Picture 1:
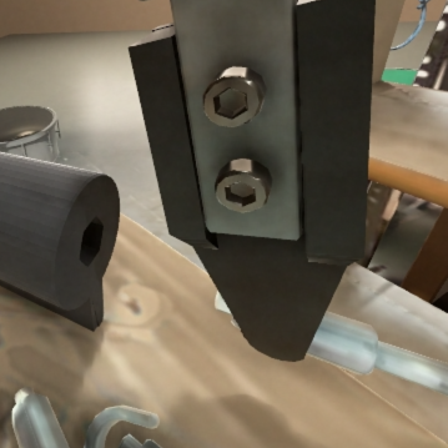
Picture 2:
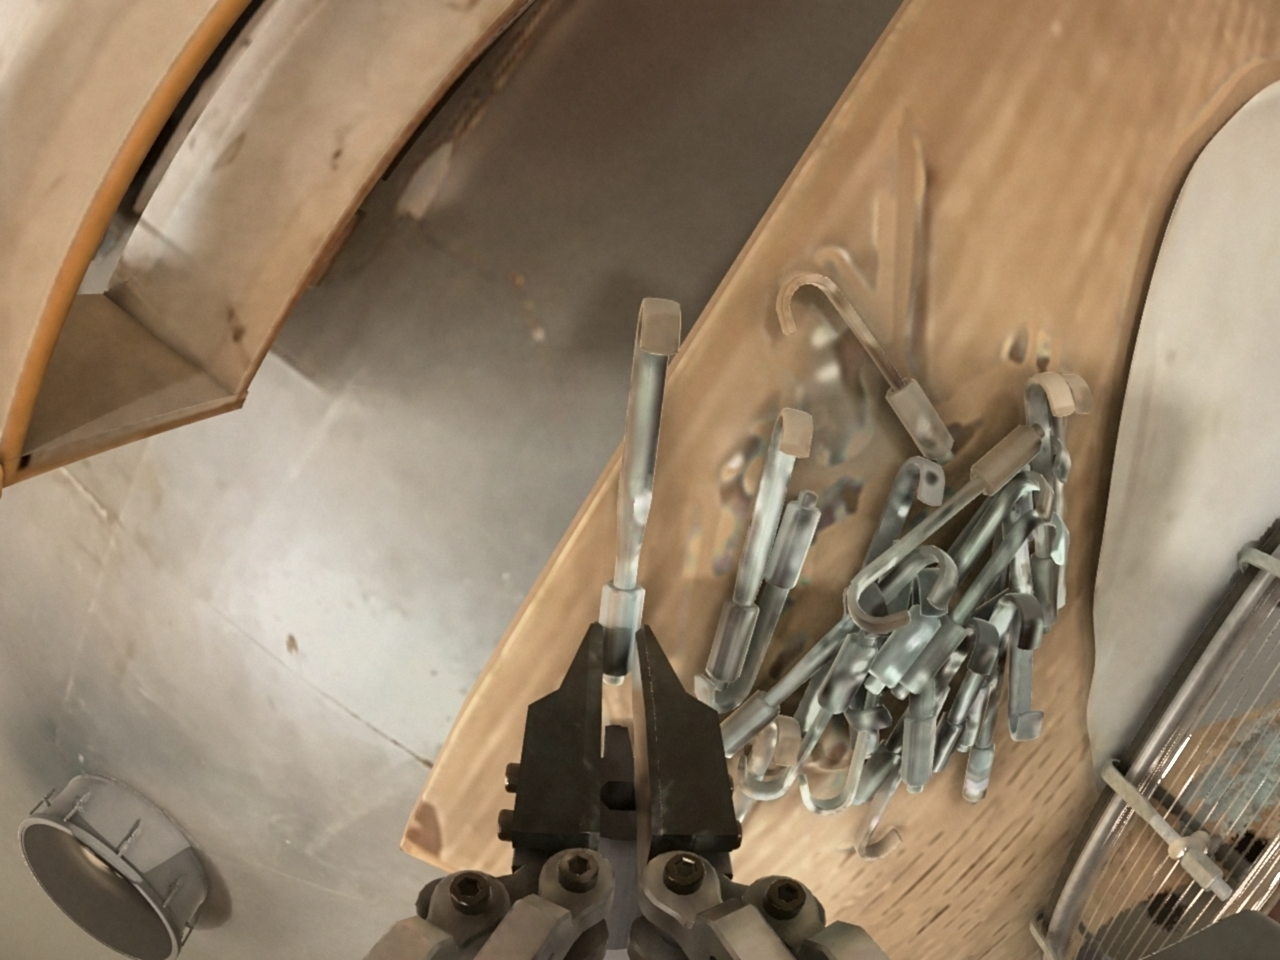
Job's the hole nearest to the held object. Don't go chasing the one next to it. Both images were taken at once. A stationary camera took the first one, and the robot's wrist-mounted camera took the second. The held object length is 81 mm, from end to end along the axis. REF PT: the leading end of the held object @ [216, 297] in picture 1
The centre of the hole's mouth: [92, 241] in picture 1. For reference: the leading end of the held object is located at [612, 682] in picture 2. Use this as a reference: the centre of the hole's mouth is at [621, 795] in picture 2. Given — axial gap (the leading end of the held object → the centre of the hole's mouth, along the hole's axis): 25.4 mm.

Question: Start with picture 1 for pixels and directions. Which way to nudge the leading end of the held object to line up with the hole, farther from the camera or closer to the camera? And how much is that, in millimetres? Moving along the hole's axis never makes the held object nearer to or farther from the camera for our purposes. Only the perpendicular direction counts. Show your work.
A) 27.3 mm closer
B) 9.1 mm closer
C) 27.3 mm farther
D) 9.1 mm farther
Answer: Picture 1: leading end at [216, 297], hole at [92, 241]
Picture 2: leading end at [612, 682], hole at [621, 795]
Let g be the gap along the axis, d the offset away from picture 1's camera, and s the offset downward in picture 1
s ≈ 2.7 mm
In picture 1 it looks 26.9 mm out along the axis: 0.92 g + 0.39 d - 0.01 s = 26.9
In picture 2 it looks -4.9 mm across the axis (right is positive): -0.74 d + 0.67 s = -4.9
Solving: g = 25.4 mm, d = 9.1 mm
Final answer: B
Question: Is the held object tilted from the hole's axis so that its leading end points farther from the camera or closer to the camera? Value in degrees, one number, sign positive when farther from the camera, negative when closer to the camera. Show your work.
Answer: If it were straight, the held object would be seen about 87° from end-on
It's seen about 85° from end-on
Its back end leans 87 - 85 = 2° closer to the camera, so its leading end points farther from the camera
Final answer: +2
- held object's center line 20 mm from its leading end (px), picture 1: [343, 342]
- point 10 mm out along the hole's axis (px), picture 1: [135, 255]
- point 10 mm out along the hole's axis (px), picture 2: [625, 761]
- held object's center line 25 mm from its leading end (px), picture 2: [625, 578]
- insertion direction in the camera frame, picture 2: [-0.10, 0.97, 0.21]
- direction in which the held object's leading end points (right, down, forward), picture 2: [-0.12, 0.97, 0.23]
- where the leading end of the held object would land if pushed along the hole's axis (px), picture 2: [603, 772]
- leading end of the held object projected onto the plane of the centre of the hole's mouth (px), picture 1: [102, 257]
